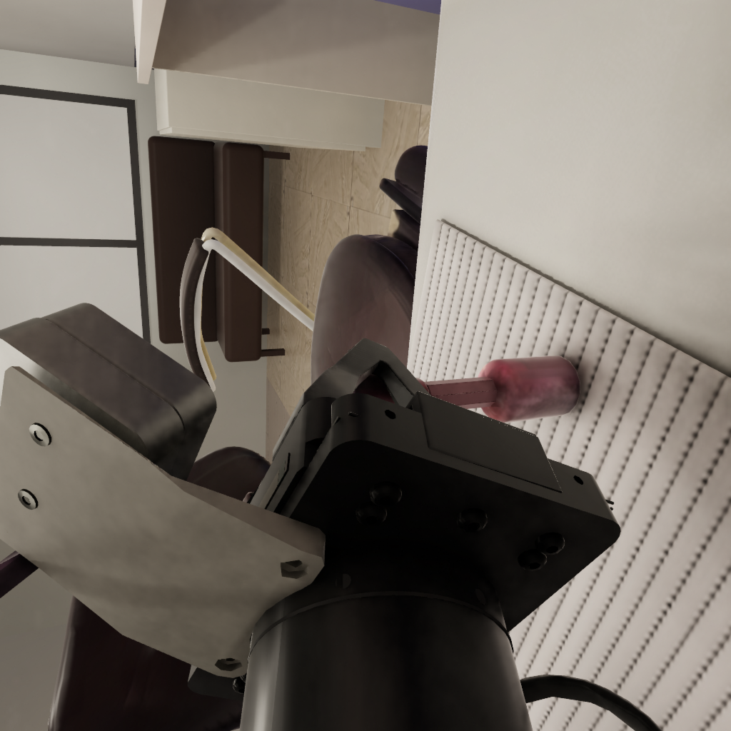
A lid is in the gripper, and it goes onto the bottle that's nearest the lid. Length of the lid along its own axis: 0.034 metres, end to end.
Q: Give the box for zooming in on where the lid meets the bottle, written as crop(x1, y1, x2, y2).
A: crop(340, 350, 470, 480)
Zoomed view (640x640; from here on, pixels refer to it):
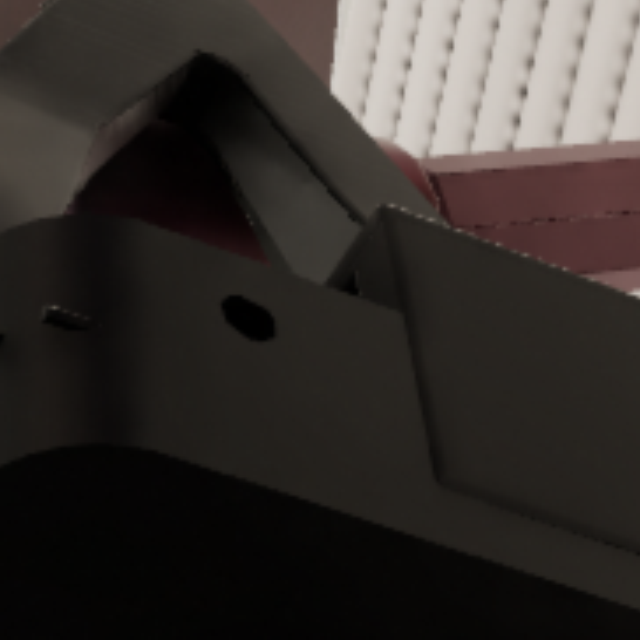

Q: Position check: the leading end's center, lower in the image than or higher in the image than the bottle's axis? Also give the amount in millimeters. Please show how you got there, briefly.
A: Leading end at (380, 239), bottle at (416, 235)
Gap along the axis ≈ 3.4 mm
Pushed straight on, it lands at (417, 236)
Its miss has a component of 0.6 px toward the bottom of the picture
Scale that way ≈ 12.56 px/mm
Offset = 0.6 / 12.56 = 0.0 mm
Answer: 0.0 mm

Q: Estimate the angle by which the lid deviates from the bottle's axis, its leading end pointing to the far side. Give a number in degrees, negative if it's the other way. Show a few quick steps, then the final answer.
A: If it were straight, the lid would be seen about 63° from end-on
It's seen about 51° from end-on
Its tail end leans 63 - 51 = 12° to the near side, so its leading end points to the far side
Answer: 12
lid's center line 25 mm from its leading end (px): (118, 211)
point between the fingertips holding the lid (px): (109, 101)
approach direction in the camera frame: [0.92, -0.06, 0.38]
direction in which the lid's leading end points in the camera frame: [0.83, 0.12, 0.55]
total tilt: 15°
